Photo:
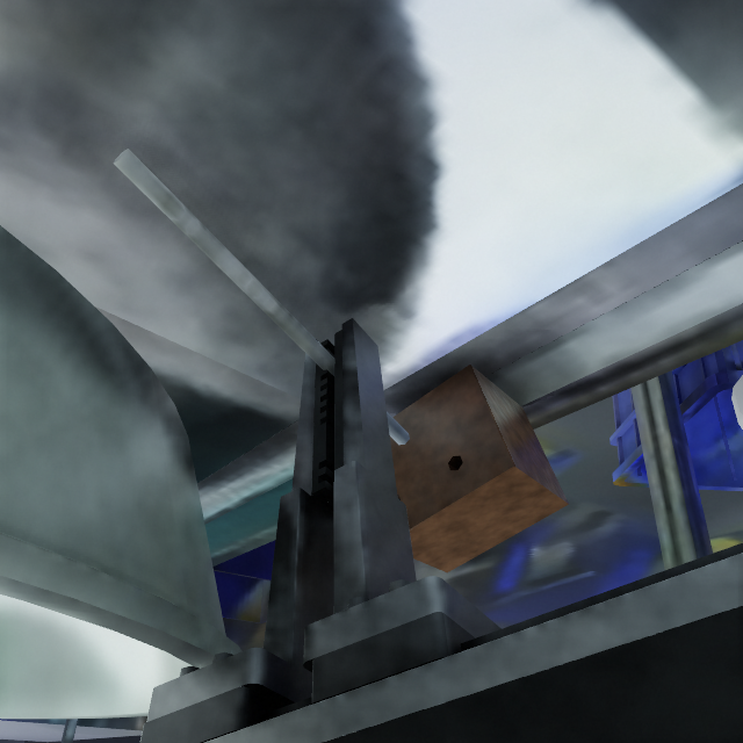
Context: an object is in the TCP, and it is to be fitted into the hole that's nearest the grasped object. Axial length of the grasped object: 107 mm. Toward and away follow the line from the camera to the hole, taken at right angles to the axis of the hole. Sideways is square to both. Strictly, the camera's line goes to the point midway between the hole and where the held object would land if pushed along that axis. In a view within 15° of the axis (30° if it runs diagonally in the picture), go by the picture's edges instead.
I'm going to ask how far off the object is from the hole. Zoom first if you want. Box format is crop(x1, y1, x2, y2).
crop(380, 390, 500, 510)
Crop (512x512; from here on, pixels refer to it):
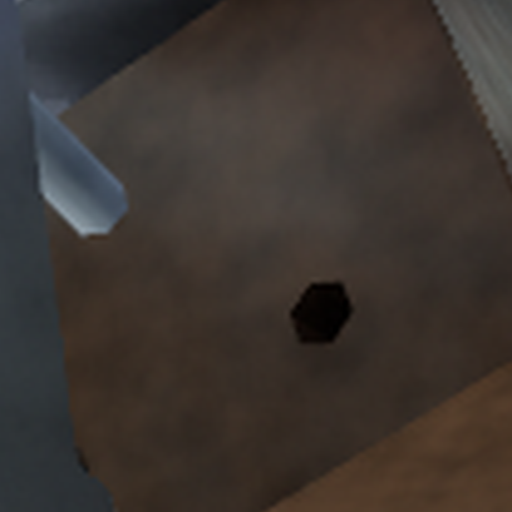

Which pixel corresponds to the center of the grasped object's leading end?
(102, 210)

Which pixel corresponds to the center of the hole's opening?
(321, 313)

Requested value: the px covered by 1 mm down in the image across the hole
13.7

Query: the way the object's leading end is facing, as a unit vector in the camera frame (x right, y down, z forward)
[0.57, 0.60, 0.56]

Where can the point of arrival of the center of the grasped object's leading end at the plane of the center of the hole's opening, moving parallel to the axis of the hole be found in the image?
(276, 317)

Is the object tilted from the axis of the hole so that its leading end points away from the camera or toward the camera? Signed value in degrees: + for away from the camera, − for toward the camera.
-6

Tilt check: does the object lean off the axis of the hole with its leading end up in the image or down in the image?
down

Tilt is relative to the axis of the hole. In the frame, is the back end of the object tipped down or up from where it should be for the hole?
up

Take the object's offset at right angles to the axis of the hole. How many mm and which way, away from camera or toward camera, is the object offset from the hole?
3 mm away from the camera.

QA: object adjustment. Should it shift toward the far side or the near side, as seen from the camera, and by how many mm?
Near side, 3 mm
